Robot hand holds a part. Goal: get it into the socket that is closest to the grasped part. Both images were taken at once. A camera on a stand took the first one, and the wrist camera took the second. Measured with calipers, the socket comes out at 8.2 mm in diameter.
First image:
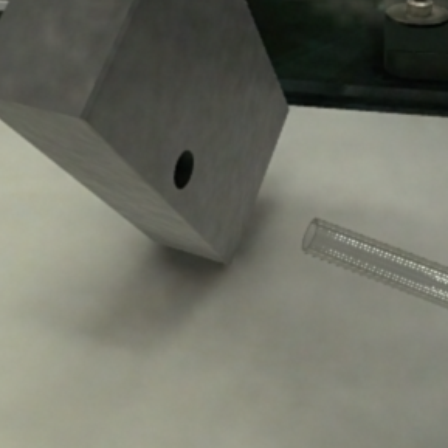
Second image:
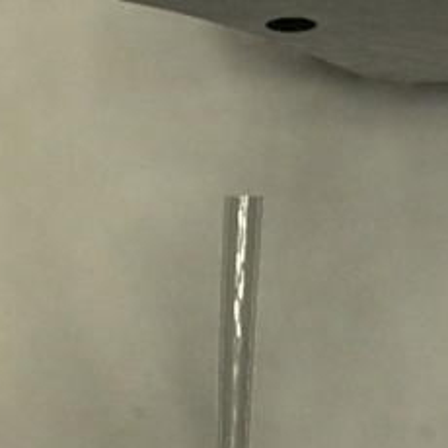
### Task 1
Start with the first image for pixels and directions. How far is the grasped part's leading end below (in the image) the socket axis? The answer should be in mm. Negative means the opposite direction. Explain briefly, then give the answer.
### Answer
Leading end at (310, 235), socket at (184, 169)
Gap along the axis ≈ 30.2 mm
Pushed straight in, it lands at (163, 194)
Its miss has a component of 29.1 px toward the bottom of the picture
Scale that way ≈ 5.06 px/mm
Offset = 29.1 / 5.06 = 5.8 mm
So: 5.8
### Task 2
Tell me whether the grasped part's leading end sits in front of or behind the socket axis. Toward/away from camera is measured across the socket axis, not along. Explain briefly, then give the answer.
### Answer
The first image: leading end at (310, 235), socket at (184, 169)
The second image: leading end at (243, 195), socket at (291, 25)
Let g be the gap along the axis, d the offset away from the first image's camera, and s the offset downward in the first image
s ≈ 5.7 mm
In the first image it looks 24.4 mm out along the axis: 0.9 g + 0.44 d - 0.01 s = 24.4
In the second image it looks -8.1 mm across the axis (right is positive): 0.79 d - 0.62 s = -8.1
Solving: g = 30.0 mm, d = -5.8 mm
So: in front
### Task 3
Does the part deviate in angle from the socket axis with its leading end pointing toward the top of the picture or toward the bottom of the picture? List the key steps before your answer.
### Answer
Leading end at (310, 235)
20 mm back along its center line: (418, 277)
If it were straight, that would be at (422, 266)
The difference has a component of 11.4 px toward the bottom of the picture
At about 6.0 px/mm, that's 11.4 / 6.0 = 1.9 mm
Its back end leans asin(1.9 / 20) = 5° that way, so its leading end points toward the top of the picture
So: up
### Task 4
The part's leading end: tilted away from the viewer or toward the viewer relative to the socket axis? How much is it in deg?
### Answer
away, 2°
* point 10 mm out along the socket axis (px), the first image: (228, 181)
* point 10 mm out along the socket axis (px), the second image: (292, 78)
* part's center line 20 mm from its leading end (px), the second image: (238, 310)
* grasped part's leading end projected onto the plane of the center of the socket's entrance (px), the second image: (239, 28)
